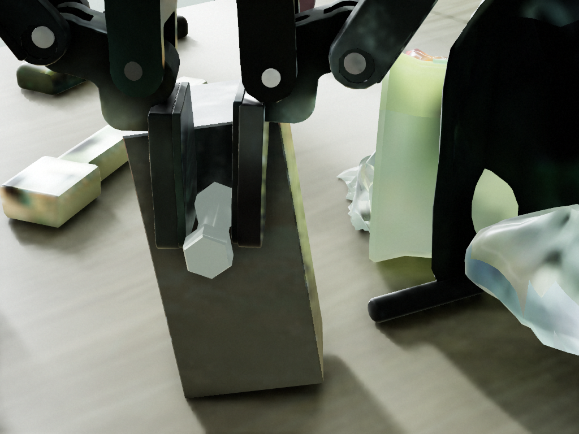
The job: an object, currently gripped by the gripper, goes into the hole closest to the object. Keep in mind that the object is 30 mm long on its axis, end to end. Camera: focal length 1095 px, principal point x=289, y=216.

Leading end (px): x=219, y=202
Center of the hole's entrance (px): x=215, y=205
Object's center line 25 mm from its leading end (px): x=209, y=248
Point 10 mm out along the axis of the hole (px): x=212, y=223
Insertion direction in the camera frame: [0.02, -0.46, 0.89]
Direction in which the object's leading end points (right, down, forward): [0.03, -0.44, 0.90]
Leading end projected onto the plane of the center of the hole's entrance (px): x=219, y=199

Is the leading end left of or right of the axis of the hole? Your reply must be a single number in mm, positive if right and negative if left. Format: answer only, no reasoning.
+0.7

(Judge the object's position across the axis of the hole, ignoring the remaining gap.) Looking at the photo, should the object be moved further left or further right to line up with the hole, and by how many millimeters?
Further left, 0.7 mm

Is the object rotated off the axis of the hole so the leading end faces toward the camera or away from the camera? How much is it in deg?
Away, 0.7 degrees

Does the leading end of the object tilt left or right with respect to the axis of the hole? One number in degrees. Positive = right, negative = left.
+1.0

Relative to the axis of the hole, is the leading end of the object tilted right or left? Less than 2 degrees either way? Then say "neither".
neither

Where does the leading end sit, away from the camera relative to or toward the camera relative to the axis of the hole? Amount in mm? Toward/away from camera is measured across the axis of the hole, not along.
Toward, 1.9 mm

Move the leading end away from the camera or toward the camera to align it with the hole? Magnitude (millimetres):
Away, 1.9 mm
